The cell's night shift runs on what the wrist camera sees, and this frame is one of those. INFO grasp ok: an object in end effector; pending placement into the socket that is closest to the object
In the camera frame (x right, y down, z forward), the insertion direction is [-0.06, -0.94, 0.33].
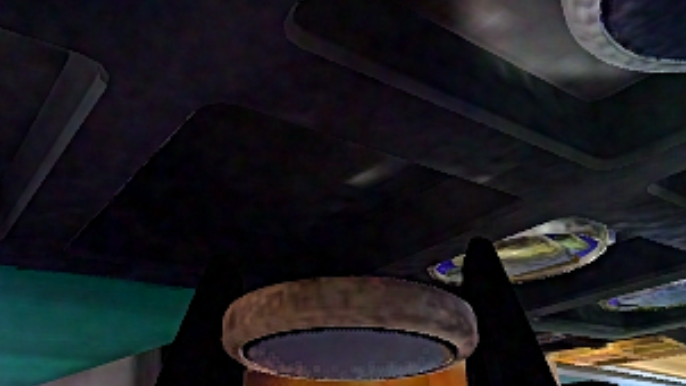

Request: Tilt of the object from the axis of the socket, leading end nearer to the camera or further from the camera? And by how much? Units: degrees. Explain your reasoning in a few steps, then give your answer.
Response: If it were straight, the object would be seen about 77° from end-on
It's seen about 72° from end-on
Its back end leans 77 - 72 = 5° nearer to the camera, so its leading end points further from the camera
=> Further, 5°

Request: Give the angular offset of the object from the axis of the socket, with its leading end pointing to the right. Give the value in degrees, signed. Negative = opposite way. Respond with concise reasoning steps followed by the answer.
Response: Leading end at (347, 313)
10 mm back along its center line: (348, 367)
If it were straight, that would be at (352, 368)
The difference has a component of 4.5 px to the left
At about 5.61 px/mm, that's 4.5 / 5.61 = 0.8 mm
Its back end leans asin(0.8 / 10) = 5° that way, so its leading end points to the right
=> +5

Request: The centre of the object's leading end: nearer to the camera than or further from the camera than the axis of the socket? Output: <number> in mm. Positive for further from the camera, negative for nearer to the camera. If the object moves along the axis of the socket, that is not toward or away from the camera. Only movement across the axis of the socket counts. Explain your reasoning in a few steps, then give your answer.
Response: Leading end at (347, 313), socket at (288, 229)
Gap along the axis ≈ 15.9 mm
Pushed straight in, it lands at (340, 233)
Its miss has a component of 7.6 px further from the camera
Scale that way ≈ 1.9 px/mm
Offset = 7.6 / 1.9 = 4.0 mm
=> +4.0

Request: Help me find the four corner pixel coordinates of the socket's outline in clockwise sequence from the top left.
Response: (210, 97), (534, 202), (324, 290), (60, 253)

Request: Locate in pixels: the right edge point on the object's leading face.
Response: (469, 313)

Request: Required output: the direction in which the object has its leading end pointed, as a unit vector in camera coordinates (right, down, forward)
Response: [0.02, -0.92, 0.40]

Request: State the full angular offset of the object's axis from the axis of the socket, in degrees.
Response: 6°

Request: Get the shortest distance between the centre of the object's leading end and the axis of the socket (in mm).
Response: 10.6 mm
